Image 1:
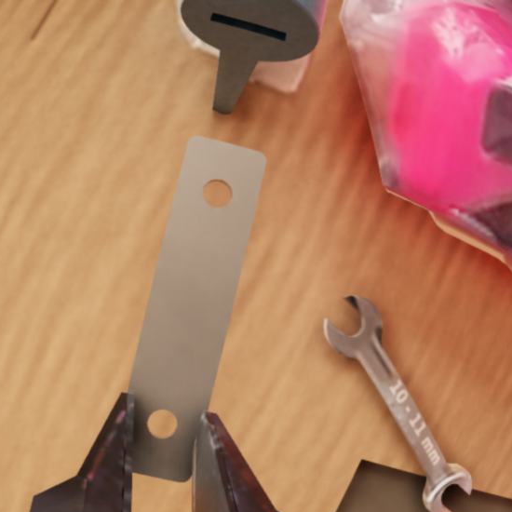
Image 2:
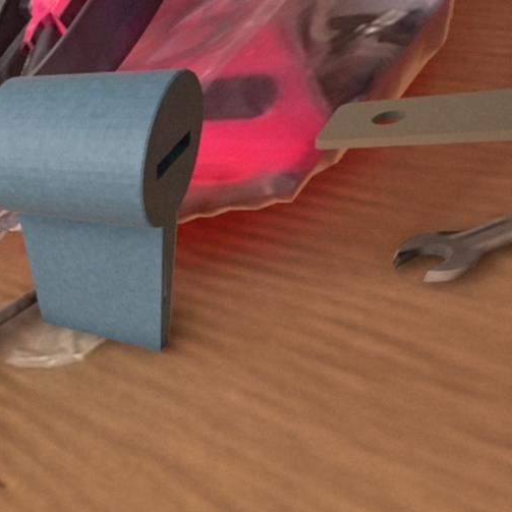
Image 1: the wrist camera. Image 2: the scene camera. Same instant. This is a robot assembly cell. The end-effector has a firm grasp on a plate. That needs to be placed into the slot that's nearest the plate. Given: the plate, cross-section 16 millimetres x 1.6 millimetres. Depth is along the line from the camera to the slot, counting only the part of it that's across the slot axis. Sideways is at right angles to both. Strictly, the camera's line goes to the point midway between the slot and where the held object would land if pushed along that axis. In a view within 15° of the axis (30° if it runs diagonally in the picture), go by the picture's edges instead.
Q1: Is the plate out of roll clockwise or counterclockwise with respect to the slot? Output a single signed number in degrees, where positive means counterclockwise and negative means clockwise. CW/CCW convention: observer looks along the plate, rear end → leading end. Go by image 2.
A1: 0

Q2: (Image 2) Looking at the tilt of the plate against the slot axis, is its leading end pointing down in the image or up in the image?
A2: Down

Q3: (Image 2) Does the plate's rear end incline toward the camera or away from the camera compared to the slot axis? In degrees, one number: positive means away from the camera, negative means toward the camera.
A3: -1

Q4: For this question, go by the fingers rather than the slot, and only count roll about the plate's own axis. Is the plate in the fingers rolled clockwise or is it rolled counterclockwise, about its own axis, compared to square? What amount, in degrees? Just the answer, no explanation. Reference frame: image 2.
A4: Counterclockwise, 6°

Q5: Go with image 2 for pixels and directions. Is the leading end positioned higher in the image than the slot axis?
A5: Yes

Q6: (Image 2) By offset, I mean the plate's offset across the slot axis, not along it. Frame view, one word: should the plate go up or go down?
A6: down
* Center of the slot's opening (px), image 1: (248, 26)
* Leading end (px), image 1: (229, 144)
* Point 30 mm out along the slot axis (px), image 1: (217, 136)
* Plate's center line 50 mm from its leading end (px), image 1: (170, 388)
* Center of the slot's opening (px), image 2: (173, 154)
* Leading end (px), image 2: (326, 126)
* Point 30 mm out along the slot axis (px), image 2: (301, 159)
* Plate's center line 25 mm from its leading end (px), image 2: (477, 115)
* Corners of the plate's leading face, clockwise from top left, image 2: (340, 104), (338, 112), (312, 149), (313, 141)
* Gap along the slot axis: 33 mm
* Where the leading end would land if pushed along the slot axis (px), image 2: (179, 125)
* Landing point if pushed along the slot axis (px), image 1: (263, 17)
